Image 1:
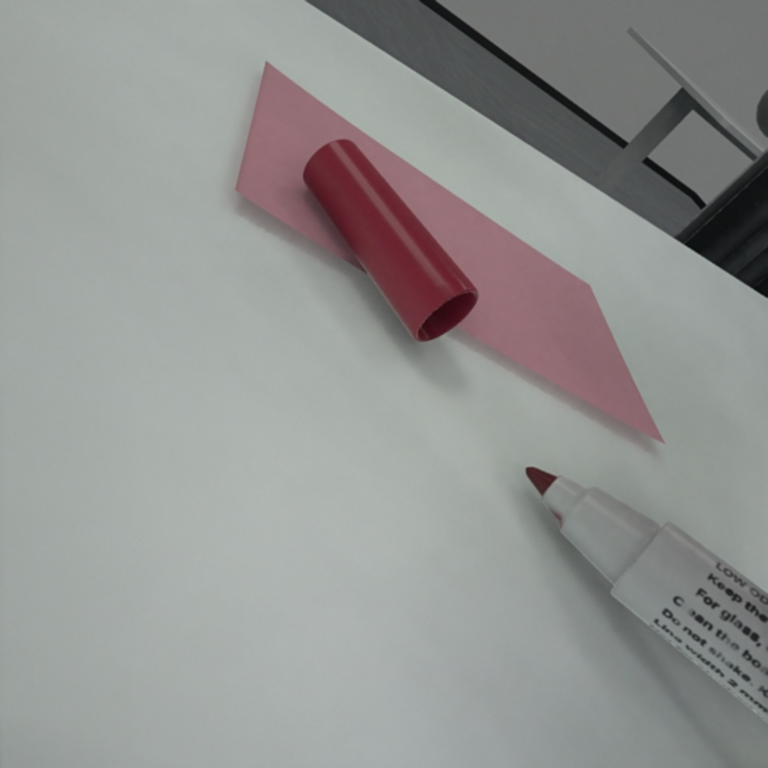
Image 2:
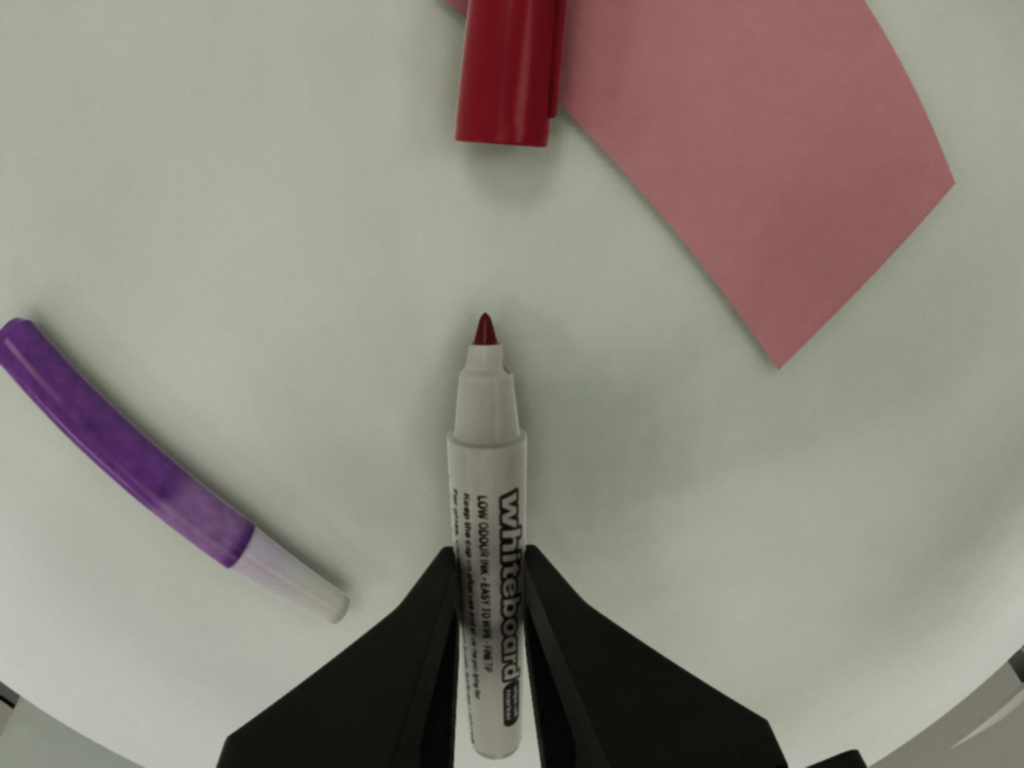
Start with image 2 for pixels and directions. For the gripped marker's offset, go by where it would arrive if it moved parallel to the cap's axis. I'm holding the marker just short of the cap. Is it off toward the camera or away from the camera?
It's off away from the camera.

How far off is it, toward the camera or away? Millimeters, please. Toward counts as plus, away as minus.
-6 mm

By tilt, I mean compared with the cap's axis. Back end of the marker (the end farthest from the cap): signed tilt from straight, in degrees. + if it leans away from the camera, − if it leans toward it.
-15°

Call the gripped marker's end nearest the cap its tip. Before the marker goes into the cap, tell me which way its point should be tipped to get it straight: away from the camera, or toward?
Toward

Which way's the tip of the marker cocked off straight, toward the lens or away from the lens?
Away

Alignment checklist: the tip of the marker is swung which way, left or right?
left

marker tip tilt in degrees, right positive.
-4
